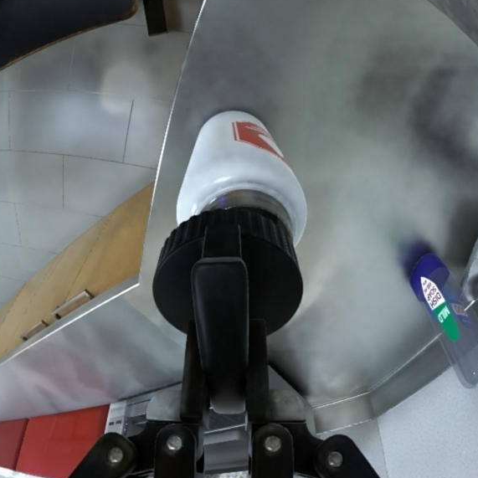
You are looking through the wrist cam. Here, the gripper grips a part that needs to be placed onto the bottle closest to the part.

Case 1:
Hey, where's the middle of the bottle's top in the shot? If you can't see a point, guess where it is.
(245, 247)
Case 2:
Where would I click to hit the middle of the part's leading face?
(227, 269)
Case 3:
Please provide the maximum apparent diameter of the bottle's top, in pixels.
97
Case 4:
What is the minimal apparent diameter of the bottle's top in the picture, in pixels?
78
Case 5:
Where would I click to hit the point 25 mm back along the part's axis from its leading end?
(227, 305)
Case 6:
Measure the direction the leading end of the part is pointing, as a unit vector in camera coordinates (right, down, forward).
[0.03, -0.72, 0.69]
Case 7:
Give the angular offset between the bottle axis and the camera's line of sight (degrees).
36
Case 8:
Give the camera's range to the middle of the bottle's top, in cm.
17.0 cm
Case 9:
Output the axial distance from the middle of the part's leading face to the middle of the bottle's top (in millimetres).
26.6
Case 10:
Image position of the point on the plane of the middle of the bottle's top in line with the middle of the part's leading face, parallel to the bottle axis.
(227, 239)
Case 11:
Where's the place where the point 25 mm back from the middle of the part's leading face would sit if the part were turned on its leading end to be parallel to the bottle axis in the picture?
(228, 306)
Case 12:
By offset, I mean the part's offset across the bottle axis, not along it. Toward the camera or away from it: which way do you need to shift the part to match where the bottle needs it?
Away
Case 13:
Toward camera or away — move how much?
6.3 mm away from the camera.
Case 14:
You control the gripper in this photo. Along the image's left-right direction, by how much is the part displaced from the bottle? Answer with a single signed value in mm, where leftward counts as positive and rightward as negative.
+9.9 mm
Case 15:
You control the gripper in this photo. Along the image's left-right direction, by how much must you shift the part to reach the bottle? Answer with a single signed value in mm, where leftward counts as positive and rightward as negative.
-9.9 mm
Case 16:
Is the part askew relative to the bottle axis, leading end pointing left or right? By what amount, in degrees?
0 deg
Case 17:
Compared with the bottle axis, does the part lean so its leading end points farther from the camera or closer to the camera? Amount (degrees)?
1 deg farther
